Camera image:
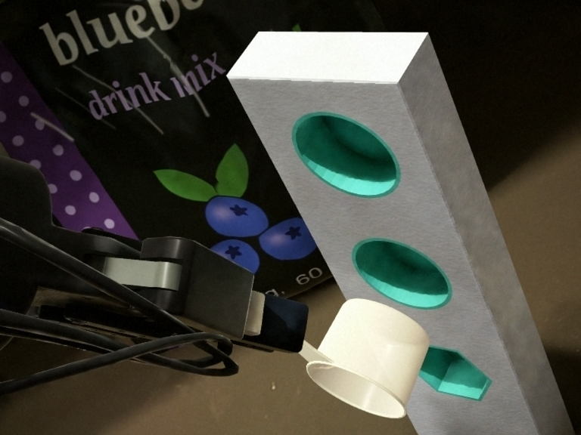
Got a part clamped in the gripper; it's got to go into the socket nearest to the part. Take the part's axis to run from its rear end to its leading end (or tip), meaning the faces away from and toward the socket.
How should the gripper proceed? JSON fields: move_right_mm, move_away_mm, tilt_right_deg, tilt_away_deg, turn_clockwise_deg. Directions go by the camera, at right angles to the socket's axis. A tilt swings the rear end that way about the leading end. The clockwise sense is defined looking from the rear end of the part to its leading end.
{"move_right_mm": -4.6, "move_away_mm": -12.7, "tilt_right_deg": -3, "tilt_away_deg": -8, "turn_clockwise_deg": 0}
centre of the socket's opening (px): (401, 274)
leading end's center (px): (387, 322)
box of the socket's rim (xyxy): [355, 241, 448, 306]
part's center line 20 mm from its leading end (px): (369, 359)
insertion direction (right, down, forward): [0.46, -0.73, 0.51]
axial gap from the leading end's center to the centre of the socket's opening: 18.9 mm
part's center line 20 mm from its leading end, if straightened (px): (369, 356)
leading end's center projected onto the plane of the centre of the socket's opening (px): (403, 291)
